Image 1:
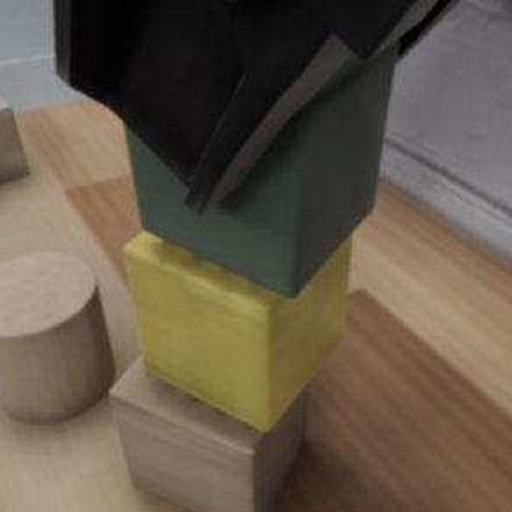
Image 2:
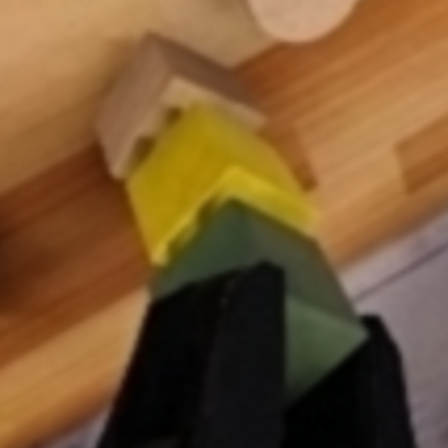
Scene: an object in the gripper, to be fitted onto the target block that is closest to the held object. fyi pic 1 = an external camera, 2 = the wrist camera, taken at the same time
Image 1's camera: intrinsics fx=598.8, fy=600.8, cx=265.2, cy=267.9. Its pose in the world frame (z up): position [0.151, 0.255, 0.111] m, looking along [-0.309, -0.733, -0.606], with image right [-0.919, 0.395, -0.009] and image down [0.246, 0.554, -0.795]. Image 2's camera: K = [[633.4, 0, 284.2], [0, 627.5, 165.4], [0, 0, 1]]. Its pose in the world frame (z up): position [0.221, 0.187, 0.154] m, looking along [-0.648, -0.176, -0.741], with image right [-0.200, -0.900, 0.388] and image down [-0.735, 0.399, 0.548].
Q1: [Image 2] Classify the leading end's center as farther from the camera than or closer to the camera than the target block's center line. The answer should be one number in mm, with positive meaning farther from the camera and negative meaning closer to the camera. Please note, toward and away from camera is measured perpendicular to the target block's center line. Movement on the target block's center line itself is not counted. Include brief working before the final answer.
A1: Image 2: leading end at x=234, y=261, target block at x=239, y=238
Image 1: leading end at x=260, y=217, target block at x=241, y=230
Let g be the gap along the axis, d the offset away from image 2's camera, and s the offset to the right in image 2
s ≈ -3.3 mm
In image 2 it looks 4.0 mm out along the axis: 0.71 g + 0.7 d + 0.01 s = 4.0
In image 1 it looks 3.1 mm across the axis (right is positive): 0.91 d - 0.41 s = 3.1
Solving: g = 3.8 mm, d = 1.9 mm
So: 1.9

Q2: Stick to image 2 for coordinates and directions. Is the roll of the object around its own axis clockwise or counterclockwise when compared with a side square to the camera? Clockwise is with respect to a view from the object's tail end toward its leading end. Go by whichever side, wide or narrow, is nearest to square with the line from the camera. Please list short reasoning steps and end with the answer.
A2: Across its leading end, its midline runs from x=192, y=303 to x=278, y=217
Square to the camera, that would run from x=171, y=285 to x=295, y=238
So it's rolled about 34° counterclockwise
So: counterclockwise

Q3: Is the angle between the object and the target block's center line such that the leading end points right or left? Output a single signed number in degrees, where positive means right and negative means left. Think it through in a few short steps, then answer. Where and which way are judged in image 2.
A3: Leading end at x=234, y=261
10 mm back along its center line: x=246, y=295
If it were straight, that would be at x=250, y=294
The difference has a component of 4.1 px left
At about 4.98 px/mm, that's 4.1 / 4.98 = 0.8 mm
Its tail end leans asin(0.8 / 10) = 5° that way, so its leading end points right
So: 5

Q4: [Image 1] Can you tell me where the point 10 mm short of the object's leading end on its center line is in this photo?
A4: x=261, y=162

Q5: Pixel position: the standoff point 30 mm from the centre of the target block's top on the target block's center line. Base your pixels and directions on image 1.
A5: x=234, y=42

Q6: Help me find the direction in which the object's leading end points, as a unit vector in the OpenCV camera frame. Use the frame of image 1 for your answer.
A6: [-0.02, 0.75, 0.67]

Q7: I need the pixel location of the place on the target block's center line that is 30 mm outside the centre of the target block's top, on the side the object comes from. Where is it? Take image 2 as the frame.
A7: x=294, y=341

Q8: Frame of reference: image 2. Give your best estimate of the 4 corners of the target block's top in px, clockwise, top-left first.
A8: x=233, y=165, x=321, y=213, x=244, y=299, x=149, y=265

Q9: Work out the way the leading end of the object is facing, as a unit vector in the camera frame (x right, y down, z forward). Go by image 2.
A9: [-0.31, -0.58, 0.76]

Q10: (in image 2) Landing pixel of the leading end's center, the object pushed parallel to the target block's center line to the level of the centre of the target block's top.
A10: x=228, y=250

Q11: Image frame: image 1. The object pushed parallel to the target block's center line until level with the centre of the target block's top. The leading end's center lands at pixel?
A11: x=261, y=237

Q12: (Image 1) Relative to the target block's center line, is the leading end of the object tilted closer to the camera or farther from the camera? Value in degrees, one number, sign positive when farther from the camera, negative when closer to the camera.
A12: 4

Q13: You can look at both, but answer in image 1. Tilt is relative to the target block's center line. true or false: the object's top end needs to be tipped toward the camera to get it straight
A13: false

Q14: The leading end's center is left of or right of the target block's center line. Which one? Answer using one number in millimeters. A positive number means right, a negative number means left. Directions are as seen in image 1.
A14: 3.1

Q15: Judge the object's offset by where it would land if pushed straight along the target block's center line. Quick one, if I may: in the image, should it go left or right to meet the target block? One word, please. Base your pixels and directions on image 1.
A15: left
